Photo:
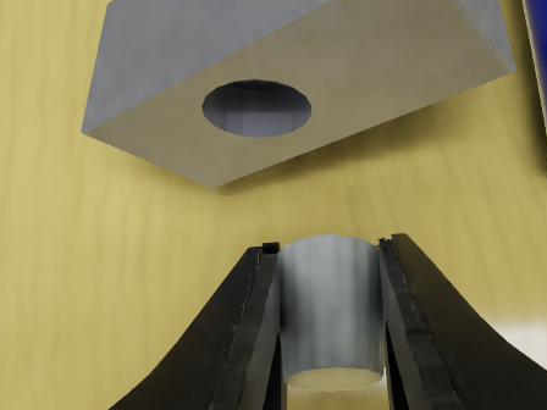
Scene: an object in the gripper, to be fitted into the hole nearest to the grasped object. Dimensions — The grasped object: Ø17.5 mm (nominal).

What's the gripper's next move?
Tilt the object's tail end 6° away from the camera, pivoting on its leading end. Move the object 12.4 mm left and 1.4 mm away from the camera. Then slide it straight in.
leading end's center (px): (328, 255)
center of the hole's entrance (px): (257, 110)
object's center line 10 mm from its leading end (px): (330, 316)
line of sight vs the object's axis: 66°
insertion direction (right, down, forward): [-0.03, -0.86, 0.50]
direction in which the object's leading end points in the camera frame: [-0.03, -0.80, 0.60]
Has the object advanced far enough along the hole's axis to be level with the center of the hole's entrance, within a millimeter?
no
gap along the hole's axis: 28.9 mm
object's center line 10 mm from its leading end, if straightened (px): (330, 318)
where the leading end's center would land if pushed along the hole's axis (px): (323, 106)
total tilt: 6°
